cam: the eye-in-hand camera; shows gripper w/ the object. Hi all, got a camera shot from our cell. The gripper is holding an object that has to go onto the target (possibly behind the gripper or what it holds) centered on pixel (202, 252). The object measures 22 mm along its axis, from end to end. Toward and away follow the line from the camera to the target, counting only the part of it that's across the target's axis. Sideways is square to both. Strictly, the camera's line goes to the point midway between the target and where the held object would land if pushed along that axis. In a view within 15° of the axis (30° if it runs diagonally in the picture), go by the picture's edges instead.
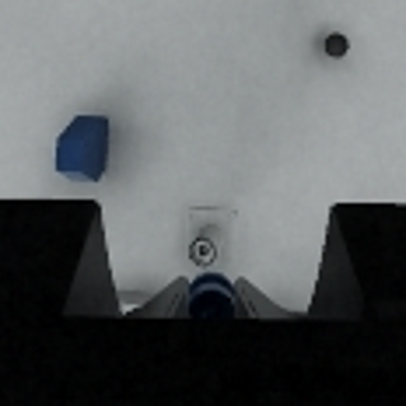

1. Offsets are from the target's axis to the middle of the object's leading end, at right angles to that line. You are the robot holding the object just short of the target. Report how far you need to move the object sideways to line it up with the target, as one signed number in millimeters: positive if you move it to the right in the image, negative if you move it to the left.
-8 mm
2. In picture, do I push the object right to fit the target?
No
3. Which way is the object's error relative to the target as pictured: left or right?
Right
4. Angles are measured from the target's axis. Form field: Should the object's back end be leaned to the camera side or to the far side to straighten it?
The back end should be leaned 9.8° to the far side.
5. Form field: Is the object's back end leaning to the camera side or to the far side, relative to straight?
The back end leans 9.8° to the camera side.
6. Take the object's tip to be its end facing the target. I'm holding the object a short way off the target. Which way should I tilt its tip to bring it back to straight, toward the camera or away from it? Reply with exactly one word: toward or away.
toward
